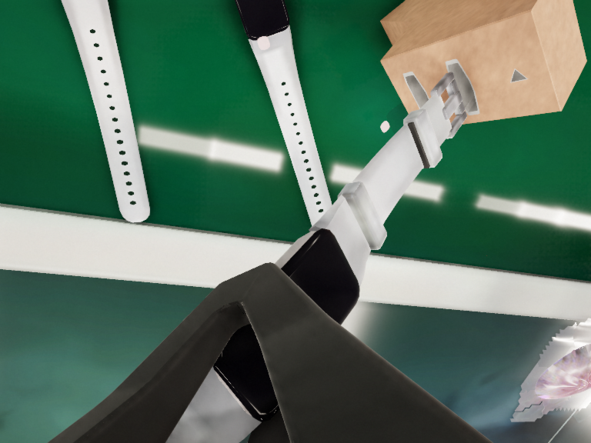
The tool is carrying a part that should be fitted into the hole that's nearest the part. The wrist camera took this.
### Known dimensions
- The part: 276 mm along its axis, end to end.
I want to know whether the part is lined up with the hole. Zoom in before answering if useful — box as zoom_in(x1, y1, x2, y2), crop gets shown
zoom_in(330, 30, 550, 250)
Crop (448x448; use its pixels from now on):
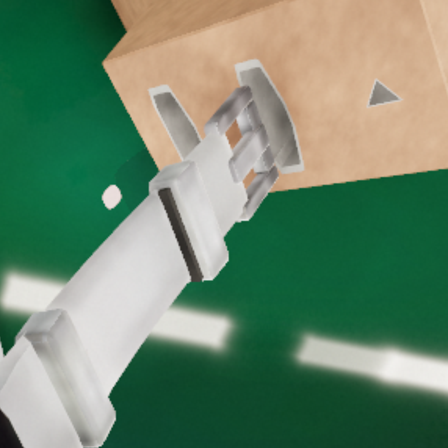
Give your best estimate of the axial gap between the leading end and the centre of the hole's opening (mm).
5.3 mm
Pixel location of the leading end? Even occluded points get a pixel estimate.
(261, 131)
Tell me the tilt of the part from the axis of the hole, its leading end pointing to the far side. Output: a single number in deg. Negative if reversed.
13
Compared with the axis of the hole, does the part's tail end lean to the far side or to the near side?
near side
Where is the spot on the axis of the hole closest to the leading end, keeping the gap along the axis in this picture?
(262, 135)
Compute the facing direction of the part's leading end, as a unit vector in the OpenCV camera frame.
[0.59, -0.60, 0.54]
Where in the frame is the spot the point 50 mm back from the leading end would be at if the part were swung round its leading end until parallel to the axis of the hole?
(143, 309)
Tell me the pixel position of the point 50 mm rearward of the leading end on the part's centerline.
(152, 259)
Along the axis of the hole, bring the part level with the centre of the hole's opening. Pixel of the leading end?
(272, 115)
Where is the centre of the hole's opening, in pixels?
(273, 118)
